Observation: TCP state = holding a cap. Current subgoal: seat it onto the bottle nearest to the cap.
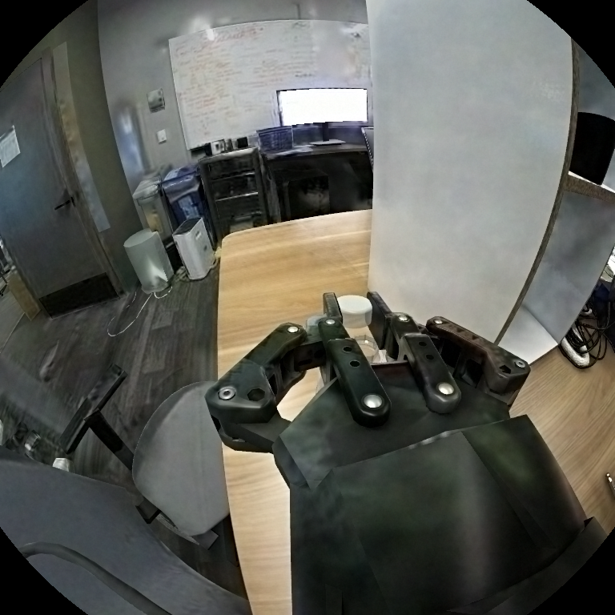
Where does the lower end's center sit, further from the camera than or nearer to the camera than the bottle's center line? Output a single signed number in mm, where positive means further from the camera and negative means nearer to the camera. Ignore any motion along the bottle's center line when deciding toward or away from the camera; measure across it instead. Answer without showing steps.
13.8
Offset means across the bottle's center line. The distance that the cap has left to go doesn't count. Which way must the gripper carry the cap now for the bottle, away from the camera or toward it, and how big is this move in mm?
Toward the camera, 13.8 mm.
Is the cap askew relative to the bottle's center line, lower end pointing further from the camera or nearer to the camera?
nearer
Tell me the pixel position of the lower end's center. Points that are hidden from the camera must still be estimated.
[352, 318]
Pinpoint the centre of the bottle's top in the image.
[363, 344]
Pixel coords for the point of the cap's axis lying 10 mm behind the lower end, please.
[353, 304]
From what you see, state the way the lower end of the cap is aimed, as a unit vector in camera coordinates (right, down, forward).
[0.03, 0.89, 0.45]
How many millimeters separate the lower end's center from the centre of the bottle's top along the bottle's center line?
8.9 mm
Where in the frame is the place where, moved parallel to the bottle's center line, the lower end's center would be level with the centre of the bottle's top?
[351, 327]
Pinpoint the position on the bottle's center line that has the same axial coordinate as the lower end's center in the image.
[365, 335]
